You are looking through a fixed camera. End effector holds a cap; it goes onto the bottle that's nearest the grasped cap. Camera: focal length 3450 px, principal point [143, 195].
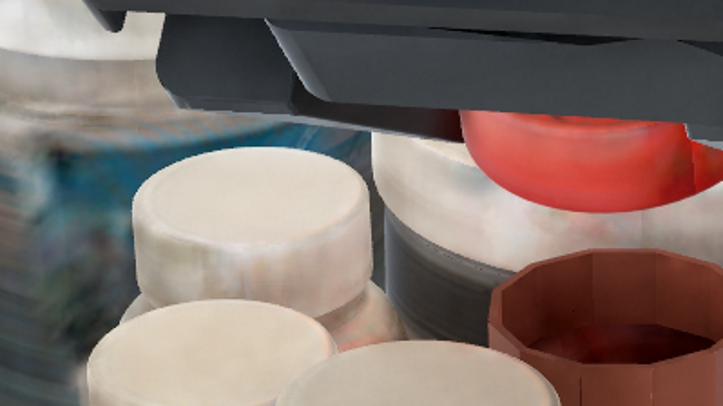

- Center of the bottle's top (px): [620, 306]
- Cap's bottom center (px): [618, 117]
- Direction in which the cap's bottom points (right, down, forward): [0.17, 0.77, 0.61]
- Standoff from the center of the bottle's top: 3.2 cm
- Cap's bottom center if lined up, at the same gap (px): [616, 116]
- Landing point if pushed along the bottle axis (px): [621, 308]
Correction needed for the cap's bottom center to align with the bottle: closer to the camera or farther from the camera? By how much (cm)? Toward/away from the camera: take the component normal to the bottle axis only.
Farther, 0.1 cm
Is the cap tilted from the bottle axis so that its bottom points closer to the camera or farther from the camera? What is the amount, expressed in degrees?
Farther, 14°
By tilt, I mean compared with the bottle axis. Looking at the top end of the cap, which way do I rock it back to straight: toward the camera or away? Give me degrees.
Away from the camera, 14°
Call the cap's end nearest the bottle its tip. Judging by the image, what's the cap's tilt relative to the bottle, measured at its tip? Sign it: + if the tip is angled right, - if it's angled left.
4°
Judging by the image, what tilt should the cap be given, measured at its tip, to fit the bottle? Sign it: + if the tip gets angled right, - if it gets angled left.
-4°
